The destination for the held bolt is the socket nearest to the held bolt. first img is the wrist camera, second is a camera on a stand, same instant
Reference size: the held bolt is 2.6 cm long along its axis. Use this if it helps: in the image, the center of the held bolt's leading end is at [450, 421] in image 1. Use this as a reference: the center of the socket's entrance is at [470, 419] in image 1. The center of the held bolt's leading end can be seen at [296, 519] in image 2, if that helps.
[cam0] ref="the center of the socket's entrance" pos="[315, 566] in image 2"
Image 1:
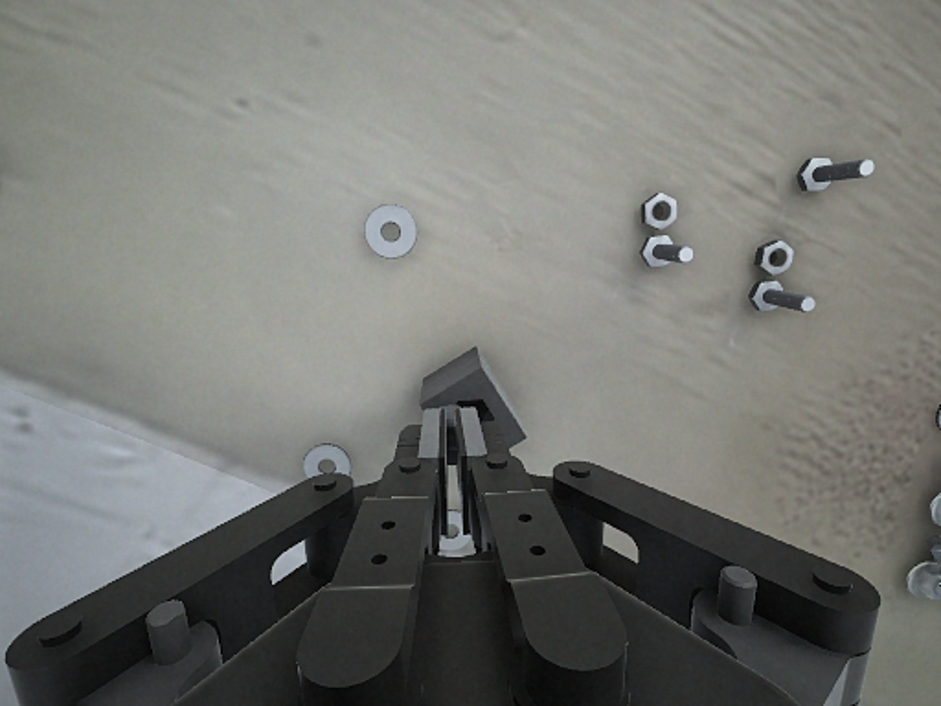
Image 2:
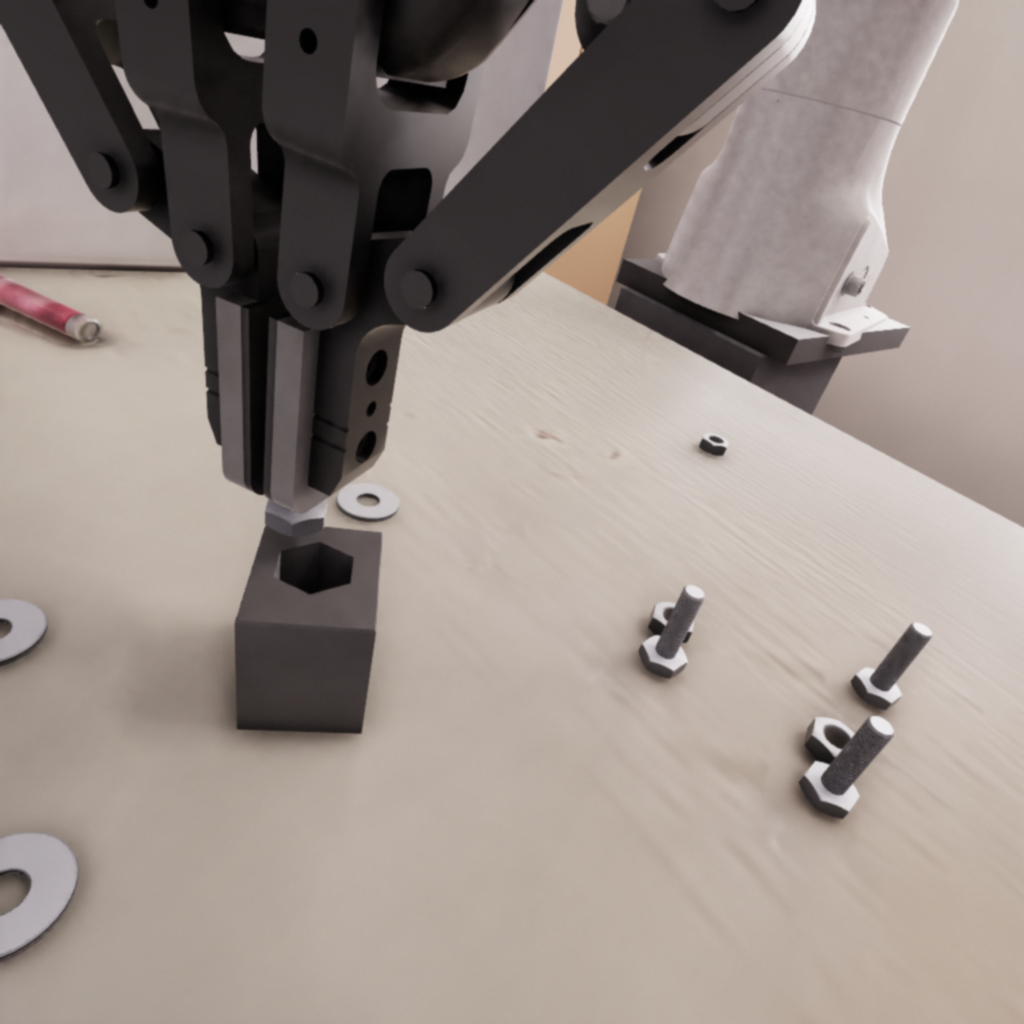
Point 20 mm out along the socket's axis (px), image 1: [473, 443]
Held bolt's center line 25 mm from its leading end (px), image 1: [452, 454]
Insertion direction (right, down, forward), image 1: [-0.05, -0.24, 0.97]
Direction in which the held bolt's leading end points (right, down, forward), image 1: [-0.06, -0.26, 0.96]
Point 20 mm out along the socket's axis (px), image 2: [320, 488]
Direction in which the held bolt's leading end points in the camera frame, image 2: [-0.22, 0.80, 0.57]
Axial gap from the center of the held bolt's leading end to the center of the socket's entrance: 7.5 mm
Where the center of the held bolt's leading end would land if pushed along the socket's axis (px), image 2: [295, 546]
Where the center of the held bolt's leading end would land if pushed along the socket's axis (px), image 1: [450, 413]

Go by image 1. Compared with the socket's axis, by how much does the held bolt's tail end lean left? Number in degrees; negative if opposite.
0

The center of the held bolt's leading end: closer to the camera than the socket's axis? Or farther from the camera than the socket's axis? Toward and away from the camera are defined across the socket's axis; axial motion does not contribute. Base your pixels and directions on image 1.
Closer

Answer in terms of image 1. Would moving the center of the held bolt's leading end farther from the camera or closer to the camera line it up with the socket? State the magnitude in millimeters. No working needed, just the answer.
Farther, 3.1 mm

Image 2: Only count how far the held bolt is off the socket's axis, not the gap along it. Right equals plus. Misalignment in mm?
-4.3 mm

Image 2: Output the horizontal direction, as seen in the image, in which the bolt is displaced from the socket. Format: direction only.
left
